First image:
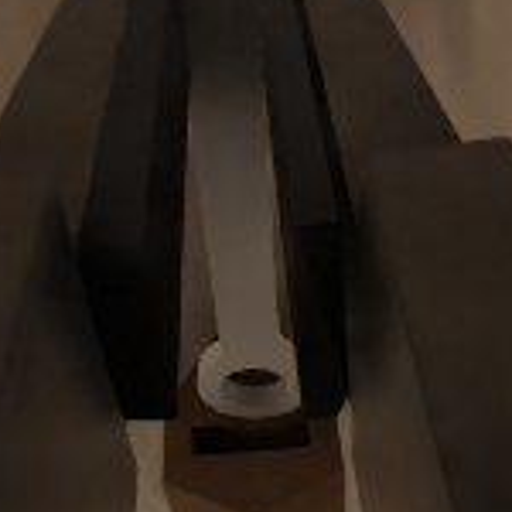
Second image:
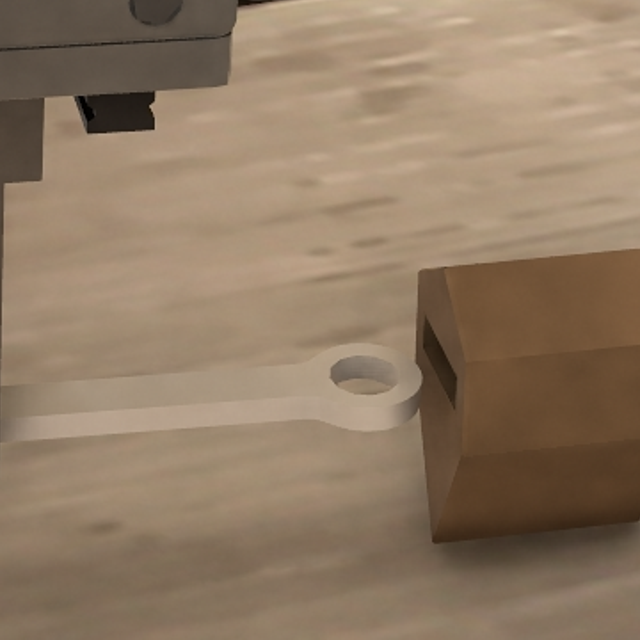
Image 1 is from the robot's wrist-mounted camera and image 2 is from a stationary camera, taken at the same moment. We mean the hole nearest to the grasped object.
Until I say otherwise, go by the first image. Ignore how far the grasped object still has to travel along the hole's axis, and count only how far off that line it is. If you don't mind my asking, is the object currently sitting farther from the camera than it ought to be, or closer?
farther
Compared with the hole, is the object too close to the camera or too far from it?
Too far
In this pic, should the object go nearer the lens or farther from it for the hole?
Nearer
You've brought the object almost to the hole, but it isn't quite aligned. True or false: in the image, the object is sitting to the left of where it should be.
False
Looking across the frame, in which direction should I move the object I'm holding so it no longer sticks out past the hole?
To the left.
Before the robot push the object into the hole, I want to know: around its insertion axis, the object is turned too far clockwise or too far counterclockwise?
Too far clockwise
